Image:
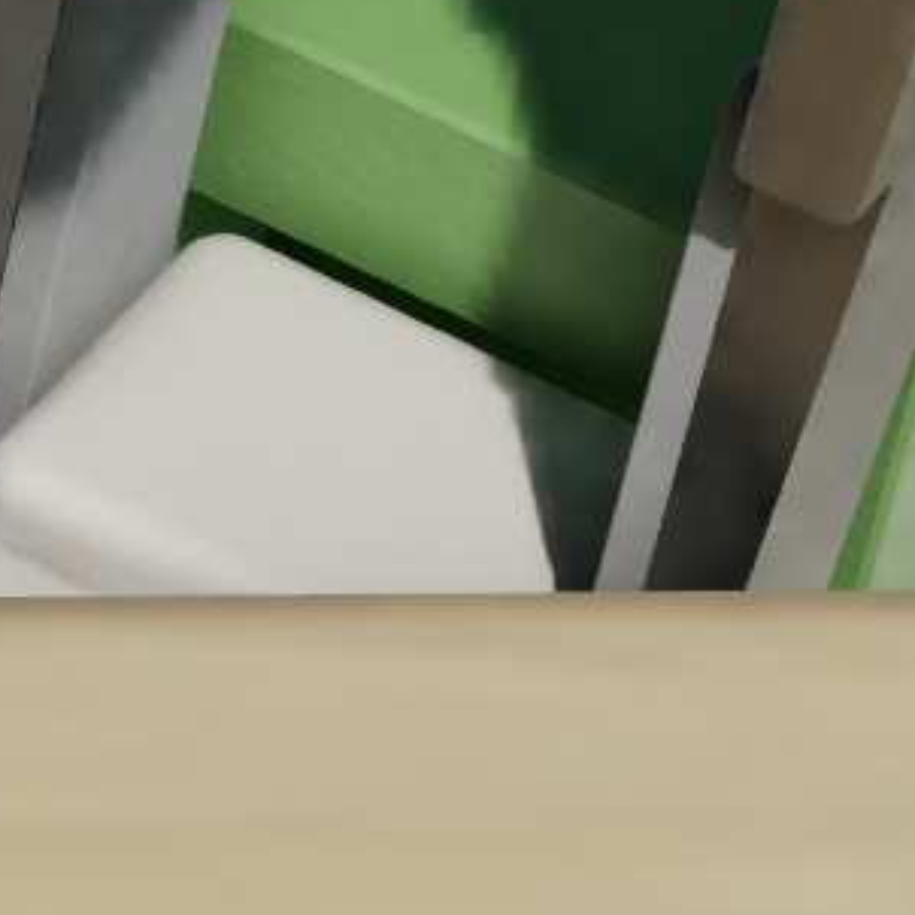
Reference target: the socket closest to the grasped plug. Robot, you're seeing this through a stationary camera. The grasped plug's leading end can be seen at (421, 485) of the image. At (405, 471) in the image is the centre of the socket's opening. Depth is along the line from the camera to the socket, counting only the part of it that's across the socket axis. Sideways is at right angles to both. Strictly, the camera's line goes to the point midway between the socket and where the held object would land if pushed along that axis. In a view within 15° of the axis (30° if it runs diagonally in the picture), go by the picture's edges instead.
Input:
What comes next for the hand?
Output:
Swing the grasped plug's back end 6.4 deg away from the camera, pivoting on its leading end. Shift the grasped plug 1 mm left and 4 mm away from the camera. Then guide it straight in.
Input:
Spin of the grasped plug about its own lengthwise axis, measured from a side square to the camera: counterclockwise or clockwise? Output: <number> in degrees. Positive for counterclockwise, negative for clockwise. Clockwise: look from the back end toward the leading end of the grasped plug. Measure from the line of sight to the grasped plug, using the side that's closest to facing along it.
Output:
+18.8
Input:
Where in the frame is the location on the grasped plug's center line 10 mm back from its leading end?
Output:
(348, 571)
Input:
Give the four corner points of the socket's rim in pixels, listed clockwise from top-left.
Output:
(161, 174), (730, 445), (644, 763), (93, 497)
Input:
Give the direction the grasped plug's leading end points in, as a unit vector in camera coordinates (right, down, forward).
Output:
[0.38, -0.51, 0.77]
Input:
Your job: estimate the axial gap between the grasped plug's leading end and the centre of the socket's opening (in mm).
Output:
4
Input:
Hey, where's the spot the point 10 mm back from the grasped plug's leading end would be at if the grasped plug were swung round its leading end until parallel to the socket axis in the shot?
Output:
(343, 585)
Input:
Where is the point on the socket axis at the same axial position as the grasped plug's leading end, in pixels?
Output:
(378, 506)
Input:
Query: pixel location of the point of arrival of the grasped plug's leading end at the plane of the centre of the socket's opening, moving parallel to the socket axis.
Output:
(449, 451)
